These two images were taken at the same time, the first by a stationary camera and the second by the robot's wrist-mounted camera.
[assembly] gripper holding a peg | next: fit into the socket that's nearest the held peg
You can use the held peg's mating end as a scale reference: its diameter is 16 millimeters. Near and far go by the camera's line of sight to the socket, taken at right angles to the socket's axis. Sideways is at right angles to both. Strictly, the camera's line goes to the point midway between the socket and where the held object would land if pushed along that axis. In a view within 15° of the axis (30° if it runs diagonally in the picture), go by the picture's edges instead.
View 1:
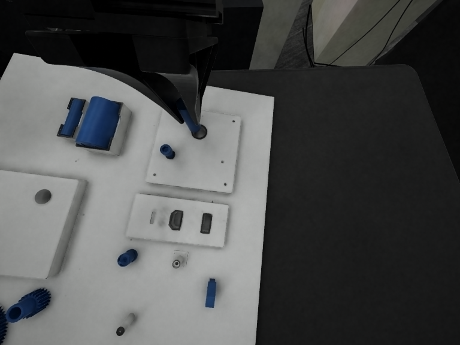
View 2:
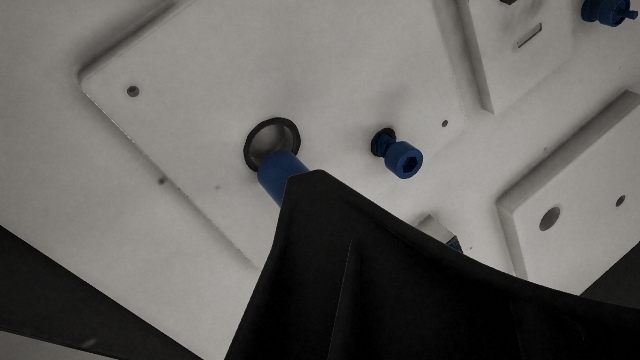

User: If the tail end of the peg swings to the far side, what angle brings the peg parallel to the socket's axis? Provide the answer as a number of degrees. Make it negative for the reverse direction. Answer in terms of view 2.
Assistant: -4
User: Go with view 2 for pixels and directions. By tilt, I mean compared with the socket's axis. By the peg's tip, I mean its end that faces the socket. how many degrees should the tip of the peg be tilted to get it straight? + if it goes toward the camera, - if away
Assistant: -4°
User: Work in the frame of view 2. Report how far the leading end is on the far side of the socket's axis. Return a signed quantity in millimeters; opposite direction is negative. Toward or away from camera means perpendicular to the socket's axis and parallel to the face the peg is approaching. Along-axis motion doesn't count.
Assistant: 5.5
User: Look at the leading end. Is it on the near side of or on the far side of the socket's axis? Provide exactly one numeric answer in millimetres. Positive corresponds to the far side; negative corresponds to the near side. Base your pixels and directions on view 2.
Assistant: 5.5
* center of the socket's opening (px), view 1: (199, 131)
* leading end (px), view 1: (194, 127)
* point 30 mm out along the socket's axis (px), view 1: (196, 120)
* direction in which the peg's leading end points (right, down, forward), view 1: [-0.01, 0.18, 0.98]
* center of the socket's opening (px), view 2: (272, 146)
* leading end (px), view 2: (277, 169)
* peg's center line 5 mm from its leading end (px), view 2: (283, 176)
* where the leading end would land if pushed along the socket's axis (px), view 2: (272, 164)
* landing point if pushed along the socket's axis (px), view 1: (195, 128)
